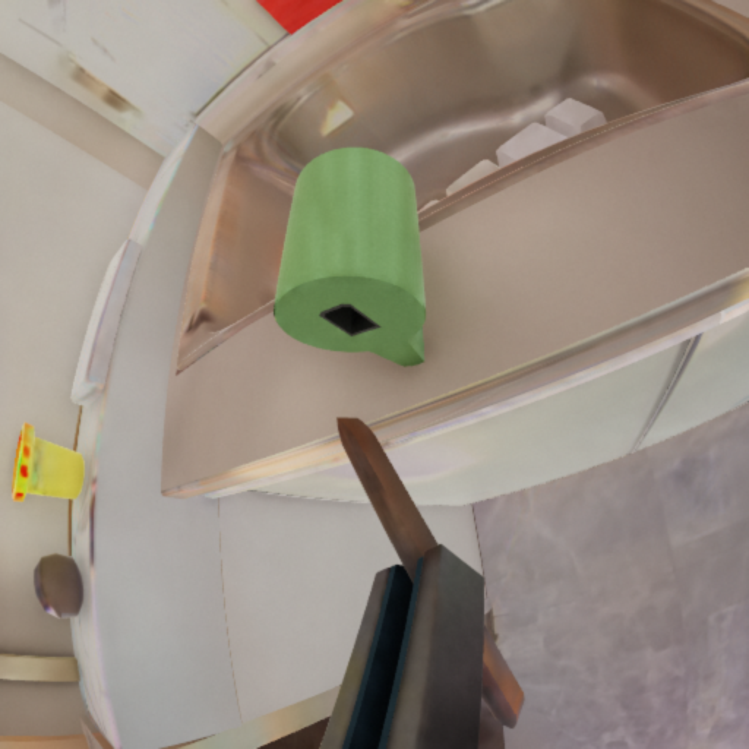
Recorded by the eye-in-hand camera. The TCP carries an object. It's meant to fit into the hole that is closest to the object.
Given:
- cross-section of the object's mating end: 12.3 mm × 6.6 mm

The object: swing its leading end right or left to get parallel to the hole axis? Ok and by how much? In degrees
Right, 27°

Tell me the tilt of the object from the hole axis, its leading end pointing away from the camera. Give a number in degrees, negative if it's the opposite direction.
5

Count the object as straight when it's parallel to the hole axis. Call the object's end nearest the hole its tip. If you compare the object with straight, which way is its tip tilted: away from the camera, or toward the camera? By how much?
Away from the camera, 5 degrees

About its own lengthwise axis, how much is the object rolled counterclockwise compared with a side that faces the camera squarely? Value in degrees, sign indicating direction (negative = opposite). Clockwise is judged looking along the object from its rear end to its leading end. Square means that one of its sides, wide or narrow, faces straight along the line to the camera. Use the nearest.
30

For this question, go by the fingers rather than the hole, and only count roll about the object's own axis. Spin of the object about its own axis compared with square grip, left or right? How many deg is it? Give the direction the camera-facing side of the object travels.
Right, 5°

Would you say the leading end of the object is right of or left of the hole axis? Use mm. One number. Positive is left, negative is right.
0.0

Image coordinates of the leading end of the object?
(346, 417)

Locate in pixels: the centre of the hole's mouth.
(349, 320)

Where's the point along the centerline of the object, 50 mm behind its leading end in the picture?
(426, 564)

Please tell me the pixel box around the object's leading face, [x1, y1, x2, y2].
[333, 416, 359, 419]

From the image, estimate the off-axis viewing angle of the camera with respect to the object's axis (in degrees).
72°

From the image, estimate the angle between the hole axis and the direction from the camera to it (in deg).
60°

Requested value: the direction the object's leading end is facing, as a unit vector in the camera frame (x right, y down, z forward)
[-0.46, -0.81, 0.36]

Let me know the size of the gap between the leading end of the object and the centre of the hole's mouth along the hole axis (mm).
33.9 mm

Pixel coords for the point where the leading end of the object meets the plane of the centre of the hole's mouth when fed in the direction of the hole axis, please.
(349, 320)
